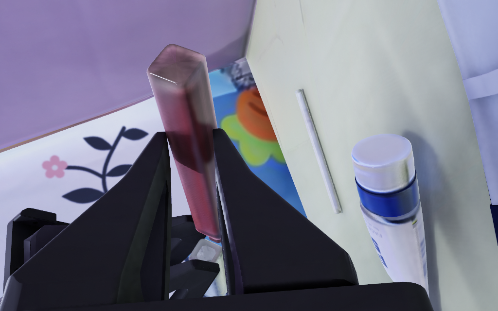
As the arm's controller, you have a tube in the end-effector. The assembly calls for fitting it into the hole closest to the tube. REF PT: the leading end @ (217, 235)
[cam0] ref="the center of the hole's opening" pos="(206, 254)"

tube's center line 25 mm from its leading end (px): (210, 208)
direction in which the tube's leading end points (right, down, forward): [0.05, 0.53, 0.84]
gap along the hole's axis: 3.2 mm
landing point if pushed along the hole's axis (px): (218, 238)
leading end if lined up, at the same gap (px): (205, 251)
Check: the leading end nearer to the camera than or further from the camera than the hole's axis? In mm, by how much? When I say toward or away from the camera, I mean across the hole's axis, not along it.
5.5 mm further
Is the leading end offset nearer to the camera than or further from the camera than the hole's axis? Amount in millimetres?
5.5 mm further
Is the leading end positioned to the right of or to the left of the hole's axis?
right
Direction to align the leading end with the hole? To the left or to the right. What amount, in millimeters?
6.4 mm left
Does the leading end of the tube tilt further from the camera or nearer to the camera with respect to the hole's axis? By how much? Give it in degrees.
1° further
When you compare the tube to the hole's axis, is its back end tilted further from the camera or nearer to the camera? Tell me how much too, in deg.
1° nearer
